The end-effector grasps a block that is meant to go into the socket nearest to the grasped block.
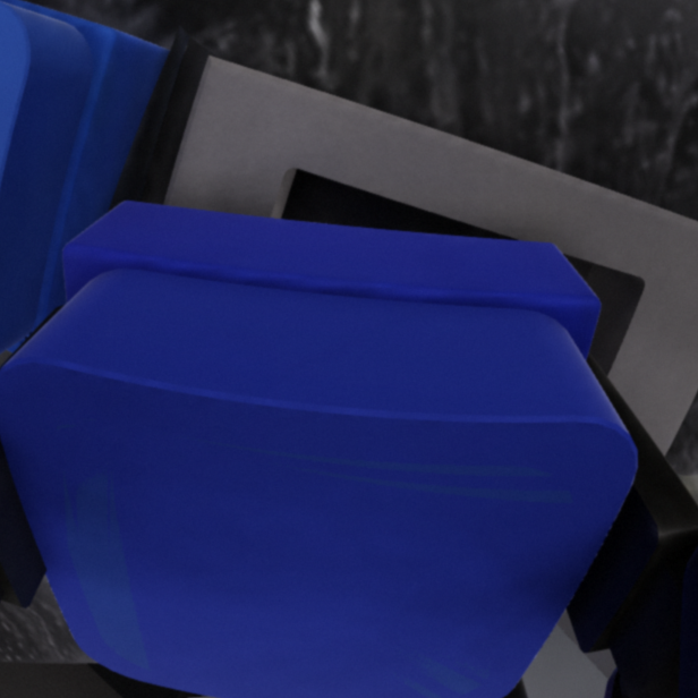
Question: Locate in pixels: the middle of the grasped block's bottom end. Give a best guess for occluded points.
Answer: (320,409)

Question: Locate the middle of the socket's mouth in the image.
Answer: (414,404)

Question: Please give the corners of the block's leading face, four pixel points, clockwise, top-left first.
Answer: (119,198), (559,242), (475,541), (146,506)

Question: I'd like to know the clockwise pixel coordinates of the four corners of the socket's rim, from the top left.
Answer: (287,165), (647,279), (506,565), (190,490)

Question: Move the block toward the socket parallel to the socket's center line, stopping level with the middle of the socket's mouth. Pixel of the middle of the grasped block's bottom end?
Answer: (322,391)

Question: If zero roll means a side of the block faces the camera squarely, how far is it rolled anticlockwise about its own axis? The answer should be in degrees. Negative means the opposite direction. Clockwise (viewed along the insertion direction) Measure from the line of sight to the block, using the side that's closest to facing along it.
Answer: 2

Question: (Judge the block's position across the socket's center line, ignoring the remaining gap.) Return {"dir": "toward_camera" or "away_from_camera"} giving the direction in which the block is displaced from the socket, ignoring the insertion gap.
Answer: {"dir": "toward_camera"}

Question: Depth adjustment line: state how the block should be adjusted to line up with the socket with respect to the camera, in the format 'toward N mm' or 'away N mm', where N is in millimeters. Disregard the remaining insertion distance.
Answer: away 4 mm

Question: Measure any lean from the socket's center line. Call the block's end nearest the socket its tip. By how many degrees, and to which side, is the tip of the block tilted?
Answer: 2° to the right

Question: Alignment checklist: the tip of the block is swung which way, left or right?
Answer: right

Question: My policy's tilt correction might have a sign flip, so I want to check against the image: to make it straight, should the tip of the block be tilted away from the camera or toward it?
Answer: The tip should be tilted away from the camera.

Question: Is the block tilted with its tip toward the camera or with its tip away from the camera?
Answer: It's tilted 9° with its tip toward the camera.

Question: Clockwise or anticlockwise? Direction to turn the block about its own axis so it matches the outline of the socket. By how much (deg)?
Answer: 13° clockwise

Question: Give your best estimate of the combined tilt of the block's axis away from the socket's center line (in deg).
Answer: 9
